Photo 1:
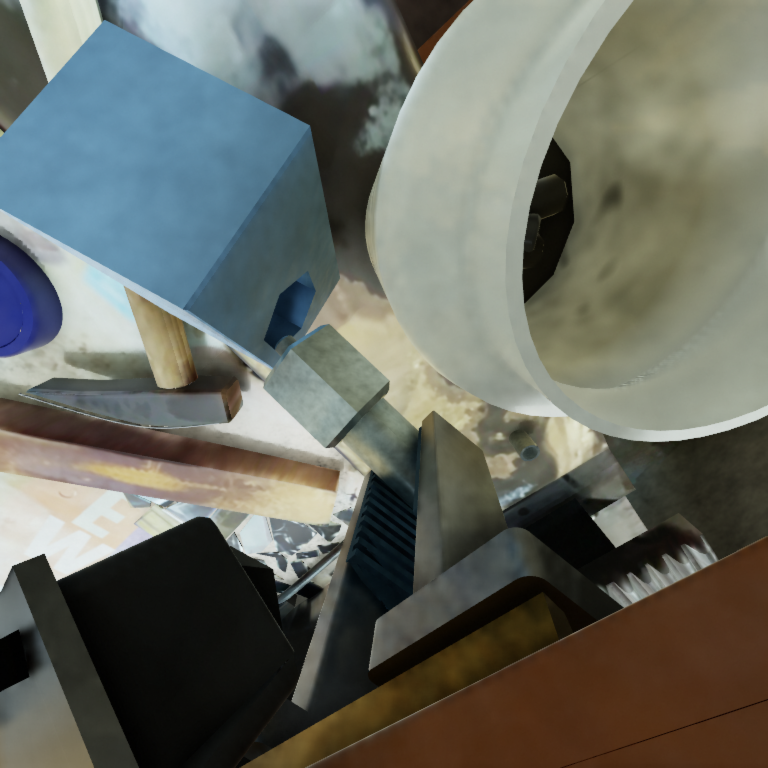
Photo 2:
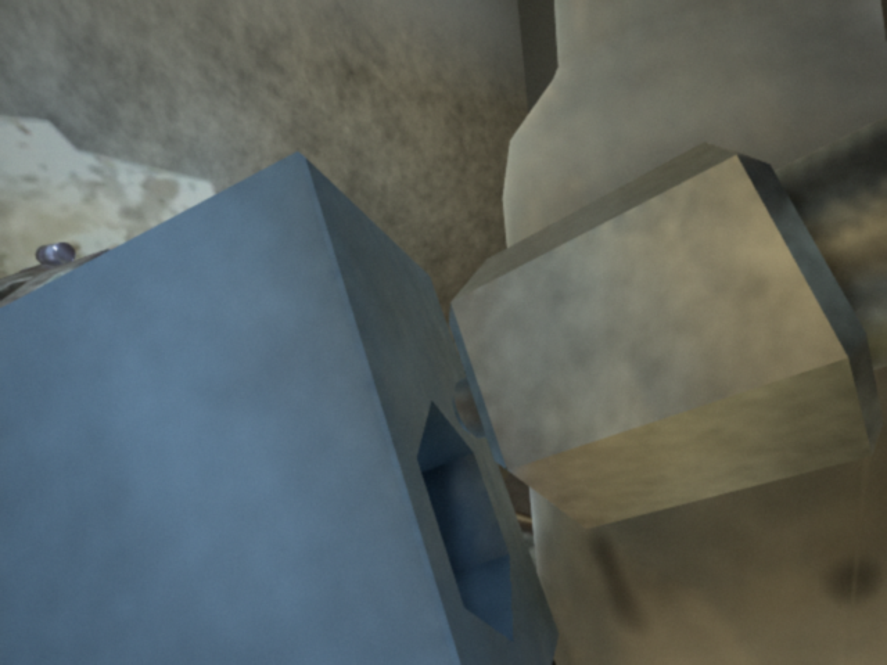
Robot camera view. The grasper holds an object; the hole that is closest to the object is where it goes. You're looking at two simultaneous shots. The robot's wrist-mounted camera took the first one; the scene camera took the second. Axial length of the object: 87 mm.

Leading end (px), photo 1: (282, 341)
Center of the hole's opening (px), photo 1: (292, 313)
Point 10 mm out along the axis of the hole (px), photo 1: (313, 325)
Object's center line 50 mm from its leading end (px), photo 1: (383, 438)
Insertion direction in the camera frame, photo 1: [-0.88, -0.48, 0.04]
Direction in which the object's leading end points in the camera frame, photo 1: [-0.73, -0.68, 0.05]
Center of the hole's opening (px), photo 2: (470, 513)
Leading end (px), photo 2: (465, 411)
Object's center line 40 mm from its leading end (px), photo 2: (802, 275)
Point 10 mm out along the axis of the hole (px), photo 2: (532, 491)
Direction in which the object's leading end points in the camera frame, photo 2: [-0.81, 0.40, 0.43]
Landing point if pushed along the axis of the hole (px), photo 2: (413, 431)
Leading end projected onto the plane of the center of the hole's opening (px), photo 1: (263, 332)
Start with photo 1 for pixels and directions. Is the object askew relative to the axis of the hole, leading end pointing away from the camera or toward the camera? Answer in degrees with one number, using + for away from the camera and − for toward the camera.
1
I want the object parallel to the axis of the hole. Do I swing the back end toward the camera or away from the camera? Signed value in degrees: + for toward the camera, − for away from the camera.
-1
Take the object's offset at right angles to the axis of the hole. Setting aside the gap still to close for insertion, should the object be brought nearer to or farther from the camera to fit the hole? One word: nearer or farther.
farther
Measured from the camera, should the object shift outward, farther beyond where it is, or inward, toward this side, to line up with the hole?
Outward
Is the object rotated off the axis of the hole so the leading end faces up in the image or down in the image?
Up
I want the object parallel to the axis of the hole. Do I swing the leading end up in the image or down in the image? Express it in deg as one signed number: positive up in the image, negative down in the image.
-15
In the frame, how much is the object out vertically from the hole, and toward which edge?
11.3 mm, toward the bottom edge
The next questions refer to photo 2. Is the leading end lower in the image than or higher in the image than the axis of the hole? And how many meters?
Higher, 0.0132 m
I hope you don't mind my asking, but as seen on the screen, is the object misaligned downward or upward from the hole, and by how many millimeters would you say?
Upward, 13.2 mm
